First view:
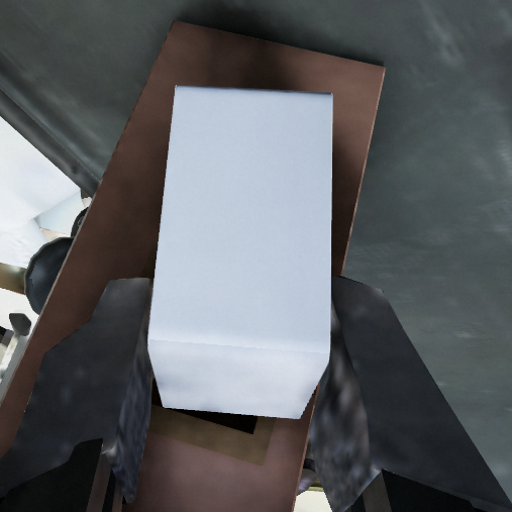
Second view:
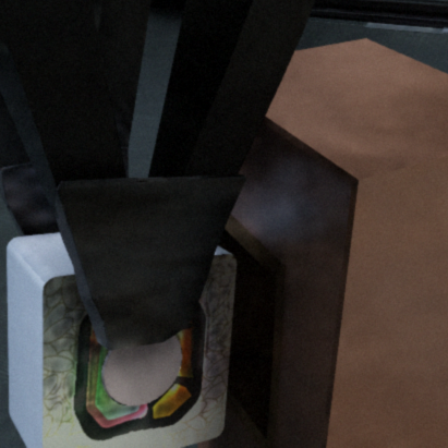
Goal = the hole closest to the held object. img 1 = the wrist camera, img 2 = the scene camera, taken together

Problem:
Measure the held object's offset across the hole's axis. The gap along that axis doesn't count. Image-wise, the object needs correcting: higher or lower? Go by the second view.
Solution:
Lower
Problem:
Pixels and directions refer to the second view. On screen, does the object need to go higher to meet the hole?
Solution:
No
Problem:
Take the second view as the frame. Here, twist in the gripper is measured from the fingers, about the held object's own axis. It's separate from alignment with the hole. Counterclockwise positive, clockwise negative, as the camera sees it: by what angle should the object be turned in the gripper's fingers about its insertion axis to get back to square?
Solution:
3°
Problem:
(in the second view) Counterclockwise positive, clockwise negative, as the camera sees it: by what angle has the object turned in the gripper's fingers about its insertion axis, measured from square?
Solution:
-3°
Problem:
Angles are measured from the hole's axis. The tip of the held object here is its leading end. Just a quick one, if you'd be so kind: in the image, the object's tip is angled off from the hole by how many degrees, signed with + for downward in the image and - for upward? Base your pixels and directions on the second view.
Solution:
+7°
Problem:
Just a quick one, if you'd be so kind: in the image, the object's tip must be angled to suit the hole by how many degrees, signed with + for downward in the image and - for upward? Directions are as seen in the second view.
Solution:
-7°
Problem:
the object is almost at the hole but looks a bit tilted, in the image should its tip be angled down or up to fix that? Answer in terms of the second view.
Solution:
its tip should be angled up.
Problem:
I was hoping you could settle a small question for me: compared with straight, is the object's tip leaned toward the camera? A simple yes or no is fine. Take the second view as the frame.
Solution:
No
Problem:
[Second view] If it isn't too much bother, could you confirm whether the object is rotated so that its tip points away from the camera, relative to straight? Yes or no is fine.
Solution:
Yes
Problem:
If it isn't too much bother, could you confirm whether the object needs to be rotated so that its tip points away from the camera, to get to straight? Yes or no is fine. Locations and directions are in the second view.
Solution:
No
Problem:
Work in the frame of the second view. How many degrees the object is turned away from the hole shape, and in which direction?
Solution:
11° counterclockwise
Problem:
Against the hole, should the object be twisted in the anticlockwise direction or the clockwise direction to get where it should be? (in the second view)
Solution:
clockwise
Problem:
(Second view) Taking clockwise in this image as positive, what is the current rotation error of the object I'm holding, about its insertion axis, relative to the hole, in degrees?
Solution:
-11°
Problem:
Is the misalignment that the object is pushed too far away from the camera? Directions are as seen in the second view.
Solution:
Yes
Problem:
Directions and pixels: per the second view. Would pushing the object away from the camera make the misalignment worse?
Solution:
Yes
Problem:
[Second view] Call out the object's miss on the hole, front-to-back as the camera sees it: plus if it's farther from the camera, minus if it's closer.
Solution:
+2 mm
